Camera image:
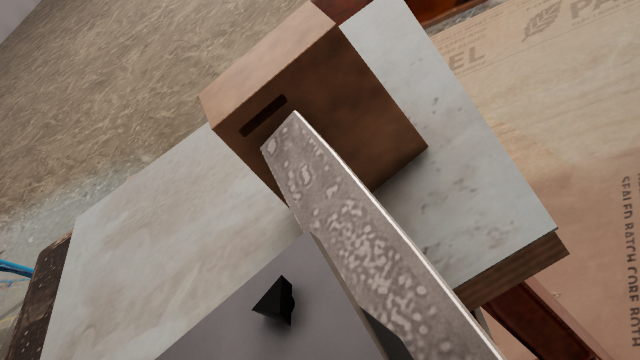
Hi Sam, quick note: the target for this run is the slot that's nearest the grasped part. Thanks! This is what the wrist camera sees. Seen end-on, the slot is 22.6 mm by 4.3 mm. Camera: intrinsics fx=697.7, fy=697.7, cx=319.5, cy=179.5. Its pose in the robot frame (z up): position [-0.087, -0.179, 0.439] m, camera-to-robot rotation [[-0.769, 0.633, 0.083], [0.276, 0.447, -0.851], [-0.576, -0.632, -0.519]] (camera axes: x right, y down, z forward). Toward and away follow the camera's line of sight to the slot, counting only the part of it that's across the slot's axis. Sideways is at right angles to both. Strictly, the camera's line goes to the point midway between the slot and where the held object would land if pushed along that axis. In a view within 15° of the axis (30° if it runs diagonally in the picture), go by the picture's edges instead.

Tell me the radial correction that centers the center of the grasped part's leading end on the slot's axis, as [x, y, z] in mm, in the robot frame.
[2.4, 0.0, 0.2]

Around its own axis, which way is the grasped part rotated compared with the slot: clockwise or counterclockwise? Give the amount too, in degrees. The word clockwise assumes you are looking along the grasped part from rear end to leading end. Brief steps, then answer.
Across its leading end, its midline runs from (261, 150) to (297, 111)
Matched to the slot, that would run from (258, 148) to (300, 113)
So it's rolled about 10° counterclockwise
Answer: 10° counterclockwise

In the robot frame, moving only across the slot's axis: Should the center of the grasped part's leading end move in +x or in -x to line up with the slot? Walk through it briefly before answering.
Move right ≈ -2.4 mm, along [-0.98, 0.00, -0.20]
Move away from the camera ≈ 0.3 mm, along [0.20, 0.00, -0.98]
x: -2.4 × -0.98 + 0.3 × 0.2 = 2.4 mm
Answer: +x

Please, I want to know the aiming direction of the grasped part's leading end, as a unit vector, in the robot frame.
[0.01, -0.97, 0.23]

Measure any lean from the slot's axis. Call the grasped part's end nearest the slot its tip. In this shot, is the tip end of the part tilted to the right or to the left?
It's tilted to the left.

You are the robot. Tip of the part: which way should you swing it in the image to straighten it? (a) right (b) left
a

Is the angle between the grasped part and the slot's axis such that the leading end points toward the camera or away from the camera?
toward

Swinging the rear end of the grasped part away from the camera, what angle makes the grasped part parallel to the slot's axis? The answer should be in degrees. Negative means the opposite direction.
-13

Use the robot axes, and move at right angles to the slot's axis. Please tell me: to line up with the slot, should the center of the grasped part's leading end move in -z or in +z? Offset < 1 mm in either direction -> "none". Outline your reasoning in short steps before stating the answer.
Move right ≈ -2.4 mm, along [-0.98, 0.00, -0.20]
Move away from the camera ≈ 0.3 mm, along [0.20, 0.00, -0.98]
z: -2.4 × -0.2 + 0.3 × -0.98 = 0.2 mm
Answer: none
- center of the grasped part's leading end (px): (279, 131)
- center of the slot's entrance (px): (263, 115)
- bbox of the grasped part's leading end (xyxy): [258, 109, 299, 152]
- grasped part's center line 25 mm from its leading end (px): (306, 169)
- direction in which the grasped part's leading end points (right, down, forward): [-0.41, -0.57, 0.71]
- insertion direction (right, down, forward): [-0.28, -0.45, 0.85]
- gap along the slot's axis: 19.1 mm
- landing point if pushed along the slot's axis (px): (268, 112)
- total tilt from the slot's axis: 13°
